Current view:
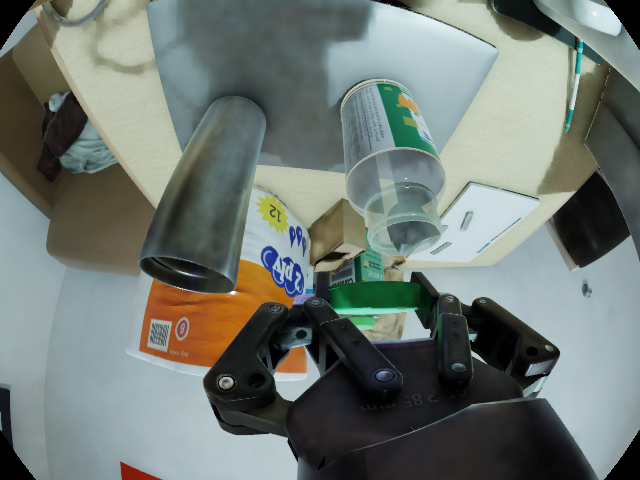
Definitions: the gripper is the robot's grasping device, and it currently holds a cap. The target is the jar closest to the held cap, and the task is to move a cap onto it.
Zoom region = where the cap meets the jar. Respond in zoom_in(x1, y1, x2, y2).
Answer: zoom_in(220, 150, 500, 430)
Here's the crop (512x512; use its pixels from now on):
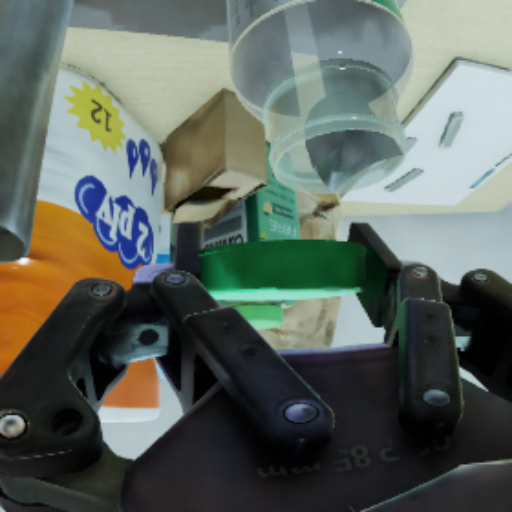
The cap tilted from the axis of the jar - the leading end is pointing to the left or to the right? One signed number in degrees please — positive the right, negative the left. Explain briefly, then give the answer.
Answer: Leading end at (279, 255)
10 mm back along its center line: (279, 284)
If it were straight, that would be at (280, 283)
The difference has a component of 1.2 px to the left
At about 2.96 px/mm, that's 1.2 / 2.96 = 0.4 mm
Its back end leans asin(0.4 / 10) = 2° that way, so its leading end points to the right
Answer: 2
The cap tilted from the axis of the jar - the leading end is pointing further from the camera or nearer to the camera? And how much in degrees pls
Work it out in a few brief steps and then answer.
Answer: If it were straight, the cap would be seen about 73° from end-on
It's seen about 82° from end-on
Its back end leans 82 - 73 = 9° further from the camera, so its leading end points nearer to the camera
Answer: 9° nearer
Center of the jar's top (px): (340, 165)
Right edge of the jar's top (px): (406, 157)
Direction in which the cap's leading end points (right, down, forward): [0.02, -0.94, 0.34]
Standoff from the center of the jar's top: 34.4 mm
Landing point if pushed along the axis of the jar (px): (273, 166)
